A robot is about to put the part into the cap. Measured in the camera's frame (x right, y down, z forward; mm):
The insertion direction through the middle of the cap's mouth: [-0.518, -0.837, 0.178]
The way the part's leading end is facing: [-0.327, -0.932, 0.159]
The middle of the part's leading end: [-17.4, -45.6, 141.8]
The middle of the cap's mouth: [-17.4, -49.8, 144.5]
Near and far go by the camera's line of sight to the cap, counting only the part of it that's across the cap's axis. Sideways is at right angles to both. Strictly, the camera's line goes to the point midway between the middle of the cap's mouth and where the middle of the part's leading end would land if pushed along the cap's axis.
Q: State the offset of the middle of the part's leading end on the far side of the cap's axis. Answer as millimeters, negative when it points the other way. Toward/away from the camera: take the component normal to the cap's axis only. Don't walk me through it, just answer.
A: -2.2

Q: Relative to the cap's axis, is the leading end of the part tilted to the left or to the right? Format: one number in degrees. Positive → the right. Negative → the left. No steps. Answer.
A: 12

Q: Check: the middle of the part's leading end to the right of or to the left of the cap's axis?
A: Left
